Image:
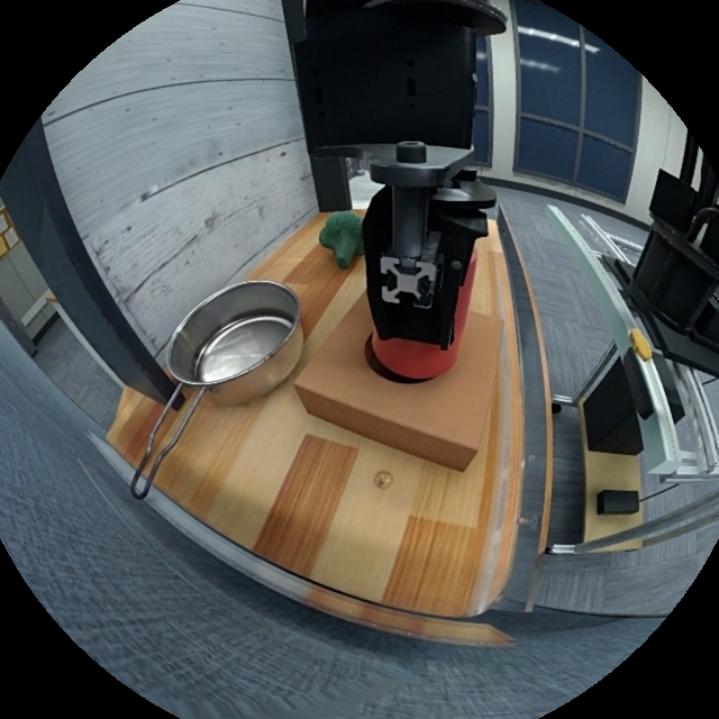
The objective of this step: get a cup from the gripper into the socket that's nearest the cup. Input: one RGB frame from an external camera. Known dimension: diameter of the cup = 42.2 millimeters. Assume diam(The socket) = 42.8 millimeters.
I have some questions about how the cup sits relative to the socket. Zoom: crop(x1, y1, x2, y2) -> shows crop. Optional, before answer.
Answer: crop(290, 240, 490, 440)
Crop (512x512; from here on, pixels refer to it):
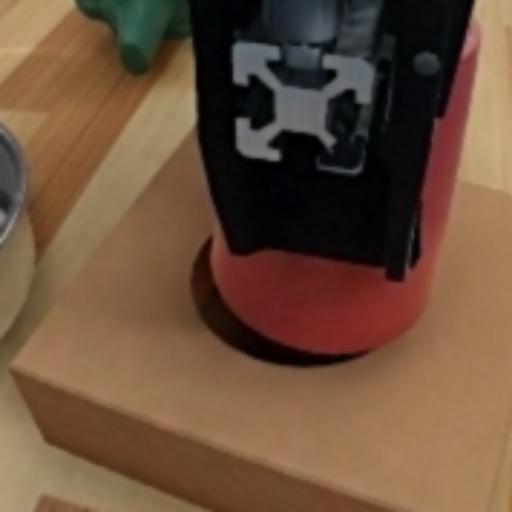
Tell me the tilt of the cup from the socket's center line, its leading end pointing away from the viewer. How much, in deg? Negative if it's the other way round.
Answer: 1.5
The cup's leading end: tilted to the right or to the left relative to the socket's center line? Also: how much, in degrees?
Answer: left, 5.7°
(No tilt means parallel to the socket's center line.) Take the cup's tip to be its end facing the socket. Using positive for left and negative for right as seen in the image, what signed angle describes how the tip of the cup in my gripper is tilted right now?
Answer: 5.7°
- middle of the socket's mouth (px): (302, 275)
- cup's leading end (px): (323, 262)
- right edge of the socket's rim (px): (414, 280)
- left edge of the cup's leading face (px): (211, 250)
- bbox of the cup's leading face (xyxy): [211, 187, 432, 354]
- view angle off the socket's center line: 43.4°
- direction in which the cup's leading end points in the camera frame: [0.02, 0.63, 0.78]
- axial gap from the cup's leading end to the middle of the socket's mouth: 3 mm
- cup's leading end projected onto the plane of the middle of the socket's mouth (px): (322, 273)
